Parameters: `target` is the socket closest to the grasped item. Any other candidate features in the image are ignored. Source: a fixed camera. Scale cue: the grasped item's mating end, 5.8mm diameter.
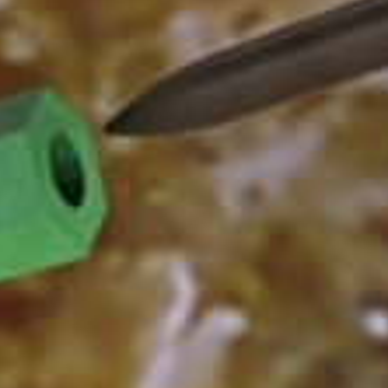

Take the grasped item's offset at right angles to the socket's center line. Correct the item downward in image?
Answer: Yes

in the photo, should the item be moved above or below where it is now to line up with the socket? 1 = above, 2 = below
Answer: 2

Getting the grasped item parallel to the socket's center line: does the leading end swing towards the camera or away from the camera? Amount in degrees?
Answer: 16° towards

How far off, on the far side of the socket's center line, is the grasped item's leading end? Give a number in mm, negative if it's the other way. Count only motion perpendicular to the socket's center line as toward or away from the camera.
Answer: 1.9

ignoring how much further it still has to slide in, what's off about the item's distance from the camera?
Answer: it's too far

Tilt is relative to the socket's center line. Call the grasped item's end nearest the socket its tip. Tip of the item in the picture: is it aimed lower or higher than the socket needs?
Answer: lower

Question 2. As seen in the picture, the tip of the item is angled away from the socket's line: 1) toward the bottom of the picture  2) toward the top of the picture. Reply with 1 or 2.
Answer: 1

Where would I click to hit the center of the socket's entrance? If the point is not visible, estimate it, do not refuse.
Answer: [67, 171]

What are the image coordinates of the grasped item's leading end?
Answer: [107, 129]

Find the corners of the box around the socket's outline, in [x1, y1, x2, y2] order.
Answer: [48, 133, 85, 208]

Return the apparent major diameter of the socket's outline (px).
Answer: 78

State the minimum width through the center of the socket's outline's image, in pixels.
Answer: 32

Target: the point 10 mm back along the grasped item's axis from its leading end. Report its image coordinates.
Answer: [201, 95]

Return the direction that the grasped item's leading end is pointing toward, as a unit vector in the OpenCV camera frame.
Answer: [-0.64, 0.13, 0.75]

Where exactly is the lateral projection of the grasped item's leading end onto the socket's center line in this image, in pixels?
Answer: [106, 159]

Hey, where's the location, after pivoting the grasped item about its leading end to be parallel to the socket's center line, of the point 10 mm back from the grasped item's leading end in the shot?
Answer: [219, 97]

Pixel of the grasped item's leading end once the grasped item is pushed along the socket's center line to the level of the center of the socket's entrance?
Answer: [68, 141]

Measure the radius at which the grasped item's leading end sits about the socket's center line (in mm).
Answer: 3.0
